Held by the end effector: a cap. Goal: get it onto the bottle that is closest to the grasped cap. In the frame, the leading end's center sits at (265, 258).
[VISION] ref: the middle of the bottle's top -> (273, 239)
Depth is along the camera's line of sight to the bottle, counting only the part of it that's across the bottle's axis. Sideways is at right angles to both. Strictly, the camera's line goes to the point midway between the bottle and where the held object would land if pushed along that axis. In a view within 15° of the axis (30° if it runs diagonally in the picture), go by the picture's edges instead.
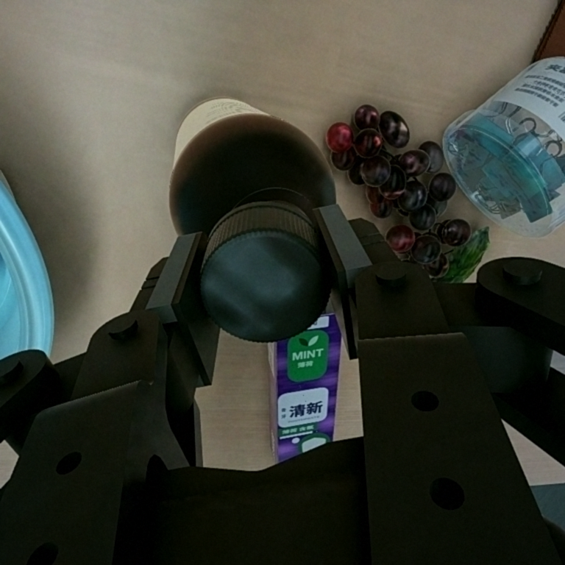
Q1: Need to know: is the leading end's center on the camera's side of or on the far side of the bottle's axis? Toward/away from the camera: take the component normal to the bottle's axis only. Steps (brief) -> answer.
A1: Leading end at (265, 258), bottle at (273, 239)
Gap along the axis ≈ 20.7 mm
Pushed straight on, it lands at (252, 230)
Its miss has a component of 16.9 px towards the camera
Scale that way ≈ 2.98 px/mm
Offset = 16.9 / 2.98 = 5.7 mm
=> camera's side

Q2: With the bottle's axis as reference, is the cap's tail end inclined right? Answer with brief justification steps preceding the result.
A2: Leading end at (265, 258)
10 mm back along its center line: (265, 276)
If it were straight, that would be at (272, 275)
The difference has a component of 6.9 px left
At about 4.17 px/mm, that's 6.9 / 4.17 = 1.7 mm
Its tail end leans asin(1.7 / 10) = 10° that way, so its leading end points right
=> no

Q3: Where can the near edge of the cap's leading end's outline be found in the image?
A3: (239, 206)

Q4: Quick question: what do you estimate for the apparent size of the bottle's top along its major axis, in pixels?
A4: 102

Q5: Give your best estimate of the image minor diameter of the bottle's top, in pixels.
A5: 93

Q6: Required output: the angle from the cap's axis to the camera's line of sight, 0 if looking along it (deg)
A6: 26

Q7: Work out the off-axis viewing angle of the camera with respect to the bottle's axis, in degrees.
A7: 25

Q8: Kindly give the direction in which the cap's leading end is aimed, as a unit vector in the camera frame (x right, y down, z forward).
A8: [-0.05, -0.49, 0.87]

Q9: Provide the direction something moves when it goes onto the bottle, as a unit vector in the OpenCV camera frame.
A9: [-0.22, -0.46, 0.86]

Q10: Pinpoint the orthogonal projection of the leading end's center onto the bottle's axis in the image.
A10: (289, 267)
